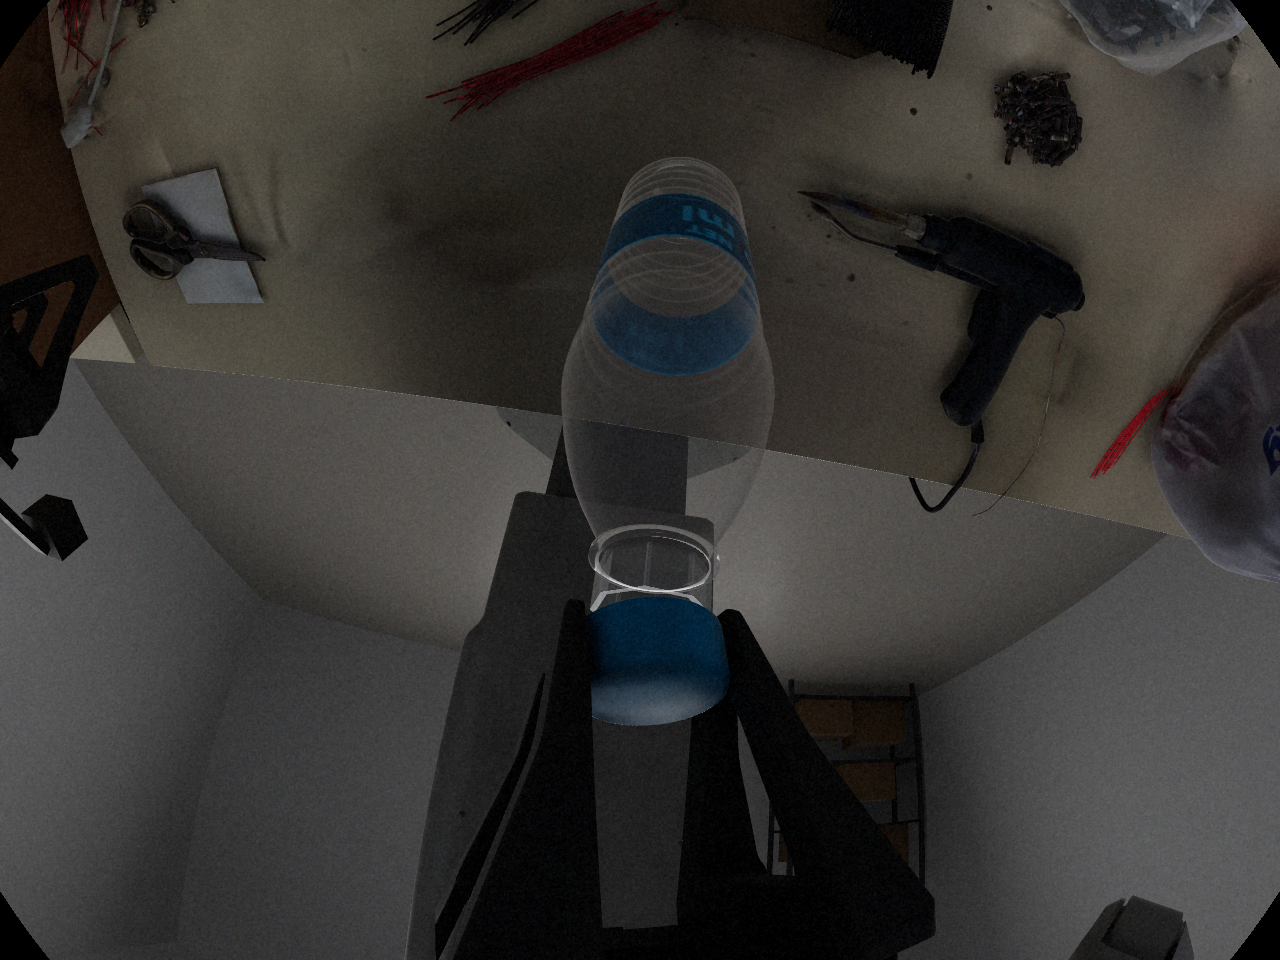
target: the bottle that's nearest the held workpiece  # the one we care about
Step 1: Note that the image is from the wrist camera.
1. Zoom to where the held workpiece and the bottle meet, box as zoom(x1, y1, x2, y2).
zoom(540, 530, 750, 740)
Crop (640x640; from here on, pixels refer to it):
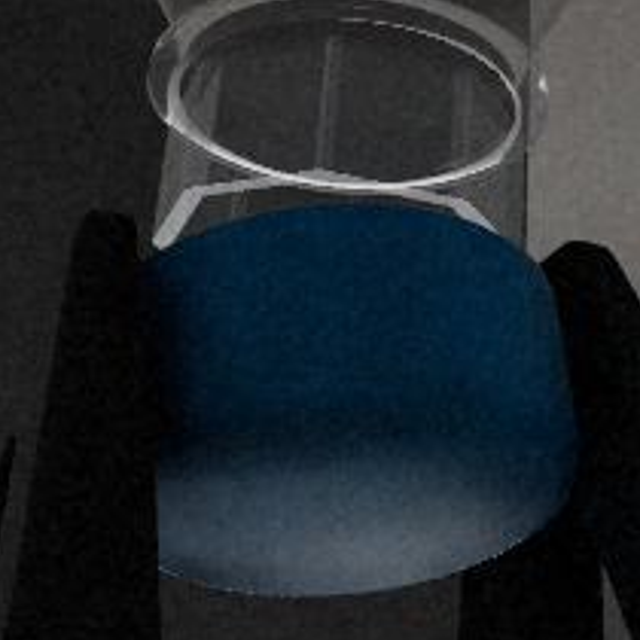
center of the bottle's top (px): (335, 251)
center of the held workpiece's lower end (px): (325, 334)
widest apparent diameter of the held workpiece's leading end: 461 px
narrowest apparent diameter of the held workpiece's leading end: 239 px
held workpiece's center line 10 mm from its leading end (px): (336, 457)
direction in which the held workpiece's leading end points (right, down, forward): [-0.07, -0.65, 0.75]
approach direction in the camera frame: [0.09, -0.78, 0.61]
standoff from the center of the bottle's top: 0.007 m
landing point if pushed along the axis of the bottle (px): (333, 247)

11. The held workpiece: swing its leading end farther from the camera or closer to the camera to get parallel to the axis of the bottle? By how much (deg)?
closer, 11.4 degrees

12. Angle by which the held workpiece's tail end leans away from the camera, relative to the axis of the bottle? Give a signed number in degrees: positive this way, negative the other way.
-11.4

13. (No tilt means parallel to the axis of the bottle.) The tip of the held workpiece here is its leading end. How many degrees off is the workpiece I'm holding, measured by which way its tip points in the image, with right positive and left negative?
-8.9°
